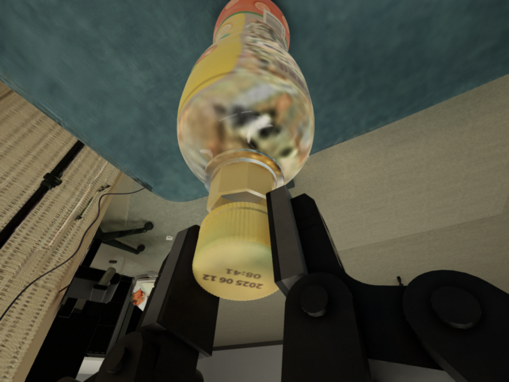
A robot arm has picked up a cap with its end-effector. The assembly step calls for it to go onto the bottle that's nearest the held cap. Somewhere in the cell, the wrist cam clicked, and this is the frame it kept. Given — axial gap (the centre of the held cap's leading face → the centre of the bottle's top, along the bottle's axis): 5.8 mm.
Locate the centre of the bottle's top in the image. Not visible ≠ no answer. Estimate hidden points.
(242, 212)

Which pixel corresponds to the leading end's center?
(242, 235)

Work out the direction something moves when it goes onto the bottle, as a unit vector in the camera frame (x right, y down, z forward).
[0.01, -0.74, 0.67]

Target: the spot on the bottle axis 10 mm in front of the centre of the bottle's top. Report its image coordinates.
(241, 236)

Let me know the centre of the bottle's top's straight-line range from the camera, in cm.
8.5 cm

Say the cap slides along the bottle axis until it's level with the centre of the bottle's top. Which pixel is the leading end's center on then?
(243, 222)

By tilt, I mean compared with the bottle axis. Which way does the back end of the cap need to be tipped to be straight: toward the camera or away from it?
The back end needs to be tipped away from the camera.

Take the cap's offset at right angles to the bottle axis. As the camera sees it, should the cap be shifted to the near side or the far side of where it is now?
the near side

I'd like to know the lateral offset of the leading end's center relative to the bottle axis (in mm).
6
